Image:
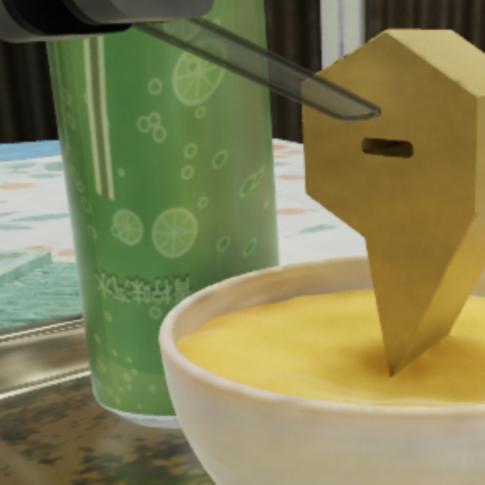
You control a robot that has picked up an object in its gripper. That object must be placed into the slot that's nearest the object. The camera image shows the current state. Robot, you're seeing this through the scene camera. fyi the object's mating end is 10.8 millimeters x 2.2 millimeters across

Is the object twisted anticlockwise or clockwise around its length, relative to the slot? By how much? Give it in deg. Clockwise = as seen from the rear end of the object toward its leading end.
13° anticlockwise
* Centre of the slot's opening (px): [387, 147]
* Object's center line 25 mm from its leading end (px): [295, 85]
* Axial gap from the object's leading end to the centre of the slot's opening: 6.5 mm
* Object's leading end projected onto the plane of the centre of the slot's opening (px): [381, 115]
